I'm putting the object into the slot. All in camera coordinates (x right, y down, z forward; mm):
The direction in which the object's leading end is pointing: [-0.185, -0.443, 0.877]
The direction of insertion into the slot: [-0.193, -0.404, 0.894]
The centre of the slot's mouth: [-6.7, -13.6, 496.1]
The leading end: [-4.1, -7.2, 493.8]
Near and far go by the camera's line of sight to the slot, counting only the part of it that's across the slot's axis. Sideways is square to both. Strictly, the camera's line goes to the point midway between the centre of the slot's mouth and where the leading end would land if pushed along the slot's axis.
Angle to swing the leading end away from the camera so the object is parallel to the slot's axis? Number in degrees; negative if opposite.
2
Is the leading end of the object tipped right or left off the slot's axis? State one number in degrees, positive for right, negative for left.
1
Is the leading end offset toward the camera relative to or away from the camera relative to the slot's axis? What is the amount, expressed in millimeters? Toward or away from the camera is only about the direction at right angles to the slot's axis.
5.1 mm away
